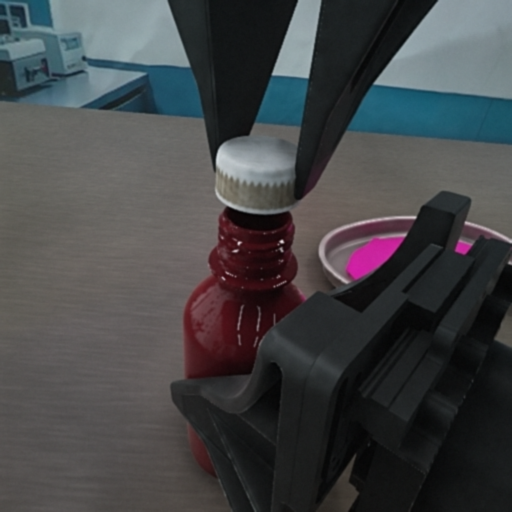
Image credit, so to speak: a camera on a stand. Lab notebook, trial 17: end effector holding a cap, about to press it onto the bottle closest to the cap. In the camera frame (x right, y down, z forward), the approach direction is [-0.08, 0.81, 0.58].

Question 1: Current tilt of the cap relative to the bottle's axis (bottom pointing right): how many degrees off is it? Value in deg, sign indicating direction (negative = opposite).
0

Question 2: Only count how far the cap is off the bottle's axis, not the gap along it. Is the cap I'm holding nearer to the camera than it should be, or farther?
It's farther than it should be.

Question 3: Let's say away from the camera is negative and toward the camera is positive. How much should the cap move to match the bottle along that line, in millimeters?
+5.3 mm

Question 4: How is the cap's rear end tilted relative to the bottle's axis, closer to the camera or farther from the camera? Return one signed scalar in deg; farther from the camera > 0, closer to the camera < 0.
-1

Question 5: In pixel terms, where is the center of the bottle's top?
(258, 214)

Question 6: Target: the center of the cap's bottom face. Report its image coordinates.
(259, 192)

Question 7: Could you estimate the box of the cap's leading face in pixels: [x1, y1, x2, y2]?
[215, 173, 302, 214]

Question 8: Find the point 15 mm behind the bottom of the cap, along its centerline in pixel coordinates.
(262, 151)

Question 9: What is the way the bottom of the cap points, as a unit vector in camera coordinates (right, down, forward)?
[-0.07, 0.80, 0.60]

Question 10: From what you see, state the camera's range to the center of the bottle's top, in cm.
13.7 cm

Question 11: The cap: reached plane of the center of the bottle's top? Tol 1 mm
No

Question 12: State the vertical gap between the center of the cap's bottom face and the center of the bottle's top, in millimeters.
5.7 mm

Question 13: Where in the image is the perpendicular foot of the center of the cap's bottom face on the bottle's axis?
(259, 199)

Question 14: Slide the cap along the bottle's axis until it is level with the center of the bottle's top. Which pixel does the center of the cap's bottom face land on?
(257, 206)

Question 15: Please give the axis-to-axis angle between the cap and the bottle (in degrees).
1°
